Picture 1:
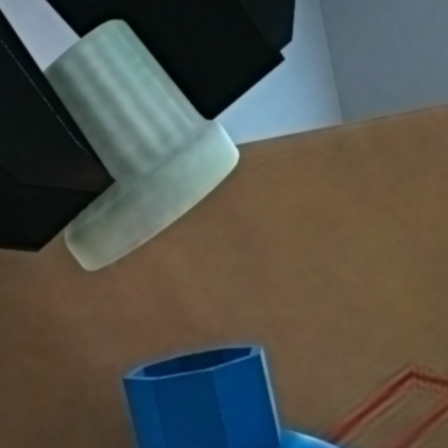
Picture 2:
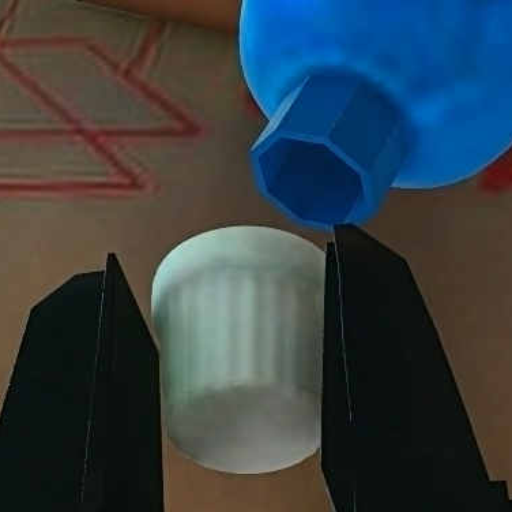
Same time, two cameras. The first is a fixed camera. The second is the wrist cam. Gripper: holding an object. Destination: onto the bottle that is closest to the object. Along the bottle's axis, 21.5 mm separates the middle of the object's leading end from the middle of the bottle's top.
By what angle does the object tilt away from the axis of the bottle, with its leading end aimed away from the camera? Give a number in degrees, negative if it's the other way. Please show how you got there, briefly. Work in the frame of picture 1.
If it were straight, the object would be seen about 97° from end-on
It's seen about 83° from end-on
Its back end leans 97 - 83 = 14° nearer to the camera, so its leading end points further from the camera
Answer: 14
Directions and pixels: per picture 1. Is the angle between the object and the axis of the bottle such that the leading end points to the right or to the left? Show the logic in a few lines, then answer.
Leading end at x=159, y=217
20 mm back along its center line: x=75, y=99
If it were straight, that would be at x=127, y=77
The difference has a component of 54.9 px to the left
At about 7.46 px/mm, that's 54.9 / 7.46 = 7.4 mm
Its back end leans asin(7.4 / 20) = 22° that way, so its leading end points to the right
Answer: Right
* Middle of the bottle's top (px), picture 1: x=191, y=361
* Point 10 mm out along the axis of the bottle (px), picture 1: x=176, y=295
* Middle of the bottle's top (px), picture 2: x=311, y=182
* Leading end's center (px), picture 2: x=247, y=288
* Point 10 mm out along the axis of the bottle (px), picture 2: x=283, y=230
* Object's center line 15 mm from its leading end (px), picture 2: x=247, y=375
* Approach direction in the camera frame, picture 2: [0.44, -0.72, 0.54]
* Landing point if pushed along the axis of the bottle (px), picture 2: x=310, y=182
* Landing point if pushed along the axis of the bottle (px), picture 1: x=192, y=361
